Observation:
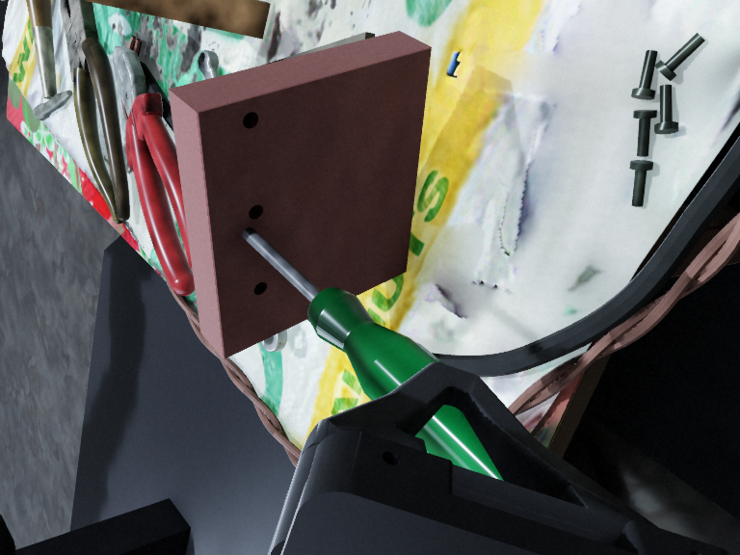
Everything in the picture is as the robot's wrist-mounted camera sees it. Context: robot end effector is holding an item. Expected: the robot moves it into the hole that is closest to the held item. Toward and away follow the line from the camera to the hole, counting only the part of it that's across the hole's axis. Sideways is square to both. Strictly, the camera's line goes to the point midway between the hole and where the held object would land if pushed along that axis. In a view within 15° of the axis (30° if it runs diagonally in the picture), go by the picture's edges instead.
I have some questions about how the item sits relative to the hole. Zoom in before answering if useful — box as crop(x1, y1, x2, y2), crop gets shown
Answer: crop(210, 190, 320, 300)
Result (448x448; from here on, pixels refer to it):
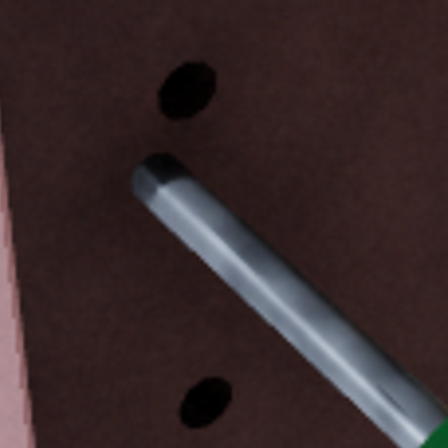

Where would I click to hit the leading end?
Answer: (152, 173)

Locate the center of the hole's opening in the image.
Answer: (187, 90)

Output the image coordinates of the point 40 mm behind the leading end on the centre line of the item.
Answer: (403, 406)

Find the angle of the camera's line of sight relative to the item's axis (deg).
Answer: 44°

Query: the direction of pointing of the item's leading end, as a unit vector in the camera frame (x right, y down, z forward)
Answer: [-0.62, -0.52, 0.59]

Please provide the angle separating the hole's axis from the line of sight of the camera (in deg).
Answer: 44°

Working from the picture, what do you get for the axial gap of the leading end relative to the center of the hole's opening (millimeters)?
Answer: 1.4 mm

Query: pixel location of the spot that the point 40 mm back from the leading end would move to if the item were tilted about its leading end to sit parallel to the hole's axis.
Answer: (405, 410)

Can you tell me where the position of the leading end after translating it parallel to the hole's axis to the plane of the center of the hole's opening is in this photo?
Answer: (144, 165)

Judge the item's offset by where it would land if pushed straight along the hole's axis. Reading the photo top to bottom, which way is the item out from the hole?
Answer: Toward the bottom

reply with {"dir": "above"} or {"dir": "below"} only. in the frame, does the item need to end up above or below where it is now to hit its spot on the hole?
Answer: {"dir": "above"}

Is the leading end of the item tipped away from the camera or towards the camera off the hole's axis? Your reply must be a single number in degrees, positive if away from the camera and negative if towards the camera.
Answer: 1

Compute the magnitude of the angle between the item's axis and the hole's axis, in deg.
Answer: 1°
